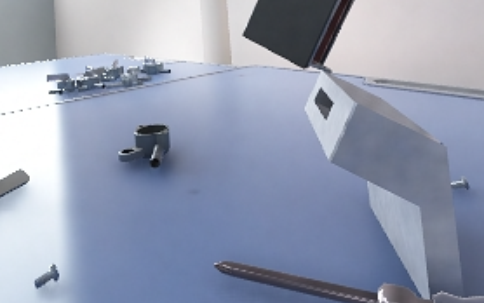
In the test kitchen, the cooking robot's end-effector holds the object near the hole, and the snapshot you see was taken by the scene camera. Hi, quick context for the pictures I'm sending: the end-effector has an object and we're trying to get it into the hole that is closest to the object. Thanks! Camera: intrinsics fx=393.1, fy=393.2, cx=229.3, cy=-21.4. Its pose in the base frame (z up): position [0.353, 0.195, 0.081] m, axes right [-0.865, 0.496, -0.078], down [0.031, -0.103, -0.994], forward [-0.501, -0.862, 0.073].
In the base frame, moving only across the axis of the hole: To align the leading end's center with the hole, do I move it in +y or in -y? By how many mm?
Can't tell exactly from this view: probably between 6.0 mm -y and 4.0 mm +y. A closer look or another angle would help.
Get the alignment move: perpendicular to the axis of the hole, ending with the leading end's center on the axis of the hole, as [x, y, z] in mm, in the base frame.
[3.4, -4.5, -9.4]
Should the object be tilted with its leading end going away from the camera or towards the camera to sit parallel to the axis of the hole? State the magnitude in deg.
towards, 1.5°
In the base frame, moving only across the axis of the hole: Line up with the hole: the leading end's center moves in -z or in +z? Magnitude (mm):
-z, 9.4 mm
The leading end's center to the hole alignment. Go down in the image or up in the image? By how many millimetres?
down, 10.5 mm
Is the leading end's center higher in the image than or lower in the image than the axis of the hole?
higher
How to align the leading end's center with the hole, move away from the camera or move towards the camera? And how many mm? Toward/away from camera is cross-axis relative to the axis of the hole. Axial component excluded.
Unclear from this view: somewhere between 4.0 mm towards and 6.0 mm away. A closer look or another angle would help.
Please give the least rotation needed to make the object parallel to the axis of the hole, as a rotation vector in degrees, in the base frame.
[0, -1, -1]
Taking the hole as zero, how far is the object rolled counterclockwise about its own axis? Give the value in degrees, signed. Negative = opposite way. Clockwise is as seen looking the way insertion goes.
-1.6
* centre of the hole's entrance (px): x=322, y=102
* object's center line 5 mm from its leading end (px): x=318, y=65
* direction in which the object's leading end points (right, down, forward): [0.91, 0.41, -0.06]
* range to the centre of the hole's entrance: 14.5 cm
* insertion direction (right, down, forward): [0.90, 0.42, -0.09]
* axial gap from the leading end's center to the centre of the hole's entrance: 1.9 mm
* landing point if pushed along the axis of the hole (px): x=337, y=74
